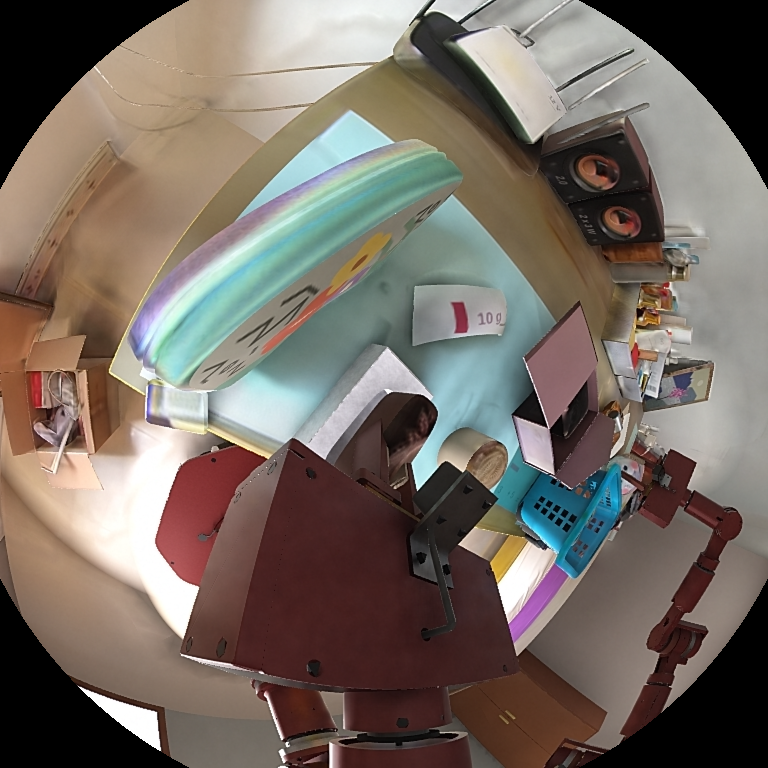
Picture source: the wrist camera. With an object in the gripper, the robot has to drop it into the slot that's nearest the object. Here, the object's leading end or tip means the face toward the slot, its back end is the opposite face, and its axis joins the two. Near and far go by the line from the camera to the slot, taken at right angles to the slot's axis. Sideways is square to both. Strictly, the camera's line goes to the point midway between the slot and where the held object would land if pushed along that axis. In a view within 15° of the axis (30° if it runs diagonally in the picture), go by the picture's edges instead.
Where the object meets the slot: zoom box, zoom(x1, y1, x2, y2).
zoom(240, 310, 420, 490)
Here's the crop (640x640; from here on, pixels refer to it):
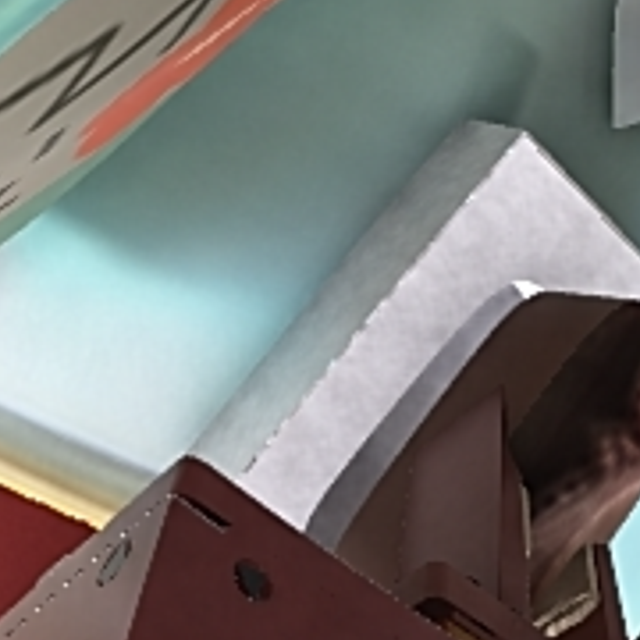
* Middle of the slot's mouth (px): (439, 440)
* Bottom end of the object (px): (469, 463)
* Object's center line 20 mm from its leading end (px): (511, 484)
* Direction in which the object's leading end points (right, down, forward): [-0.43, -0.03, 0.90]
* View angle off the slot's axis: 31°
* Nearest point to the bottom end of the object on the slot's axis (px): (474, 471)
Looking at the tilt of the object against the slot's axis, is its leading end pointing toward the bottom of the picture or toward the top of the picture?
Down
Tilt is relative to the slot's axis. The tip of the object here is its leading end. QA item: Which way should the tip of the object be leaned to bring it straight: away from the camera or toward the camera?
The tip should be leaned 8° toward the camera.
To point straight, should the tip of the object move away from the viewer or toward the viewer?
toward
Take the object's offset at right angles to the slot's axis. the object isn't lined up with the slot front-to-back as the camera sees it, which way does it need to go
back, away from the camera
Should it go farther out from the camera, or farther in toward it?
Farther out from the camera, 2 mm.
